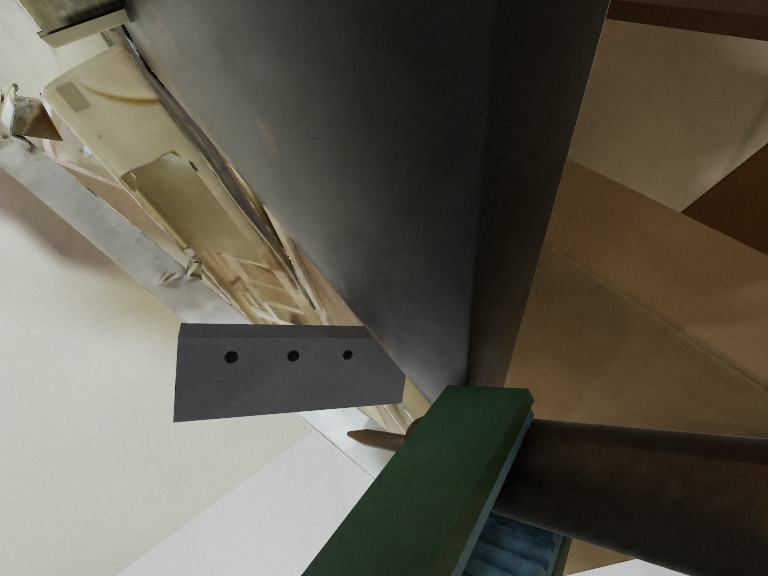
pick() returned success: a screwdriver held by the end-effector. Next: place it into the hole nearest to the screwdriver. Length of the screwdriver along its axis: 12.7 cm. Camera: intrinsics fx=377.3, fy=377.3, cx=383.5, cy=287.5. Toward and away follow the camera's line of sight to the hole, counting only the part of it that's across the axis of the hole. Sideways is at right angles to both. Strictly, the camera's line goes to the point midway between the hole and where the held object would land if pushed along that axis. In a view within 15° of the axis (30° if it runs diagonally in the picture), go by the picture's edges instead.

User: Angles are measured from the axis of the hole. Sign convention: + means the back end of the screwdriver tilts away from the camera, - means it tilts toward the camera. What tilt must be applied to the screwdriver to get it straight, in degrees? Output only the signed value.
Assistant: +11.5
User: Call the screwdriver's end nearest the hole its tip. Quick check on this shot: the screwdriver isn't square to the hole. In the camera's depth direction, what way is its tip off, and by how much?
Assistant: Away from the camera, 11.5°
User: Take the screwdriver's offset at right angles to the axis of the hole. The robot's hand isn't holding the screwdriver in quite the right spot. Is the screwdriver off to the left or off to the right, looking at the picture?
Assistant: It's off to the right.
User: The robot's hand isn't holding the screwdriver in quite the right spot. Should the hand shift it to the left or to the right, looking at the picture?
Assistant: It should shift it to the left.
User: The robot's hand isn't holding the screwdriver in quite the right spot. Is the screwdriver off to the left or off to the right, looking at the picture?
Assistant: It's off to the right.
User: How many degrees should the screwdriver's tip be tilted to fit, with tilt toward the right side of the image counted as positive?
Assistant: 24.1°
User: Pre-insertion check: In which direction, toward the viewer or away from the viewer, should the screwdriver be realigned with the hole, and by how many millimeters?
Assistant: Away from the viewer, 2.4 mm
